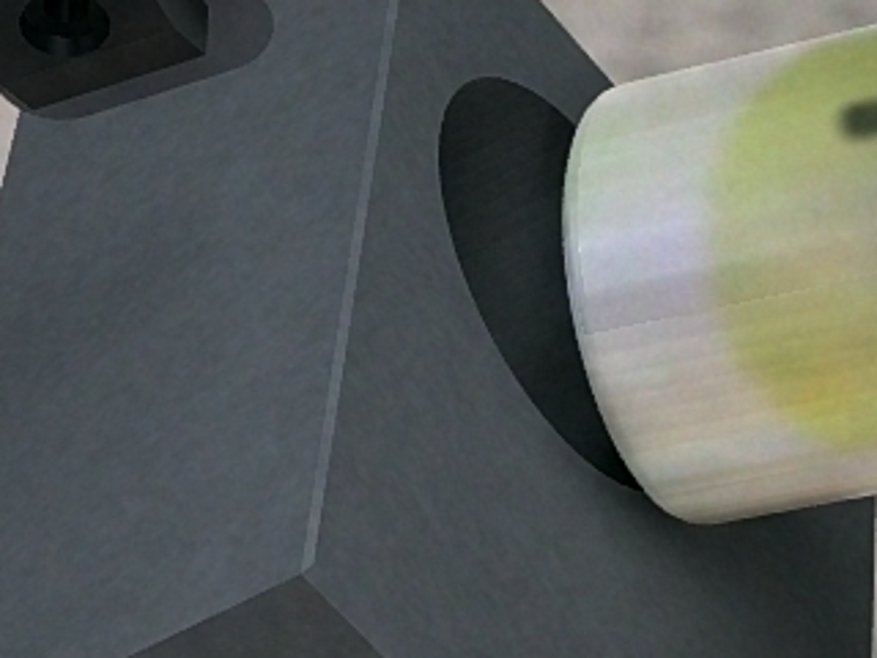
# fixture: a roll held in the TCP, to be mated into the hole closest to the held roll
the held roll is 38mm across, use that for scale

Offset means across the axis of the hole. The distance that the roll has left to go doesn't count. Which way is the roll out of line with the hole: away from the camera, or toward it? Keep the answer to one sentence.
It is out of line away from the camera.
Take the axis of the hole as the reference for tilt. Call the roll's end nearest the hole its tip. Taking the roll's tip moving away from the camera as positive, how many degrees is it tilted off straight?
-2.1°
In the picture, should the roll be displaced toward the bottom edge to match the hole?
No
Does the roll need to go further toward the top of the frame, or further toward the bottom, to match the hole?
Further toward the top
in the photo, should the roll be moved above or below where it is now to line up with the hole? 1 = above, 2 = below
1
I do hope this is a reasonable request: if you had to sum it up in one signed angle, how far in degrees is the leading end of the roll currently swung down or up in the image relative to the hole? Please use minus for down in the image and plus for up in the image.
+13.6°
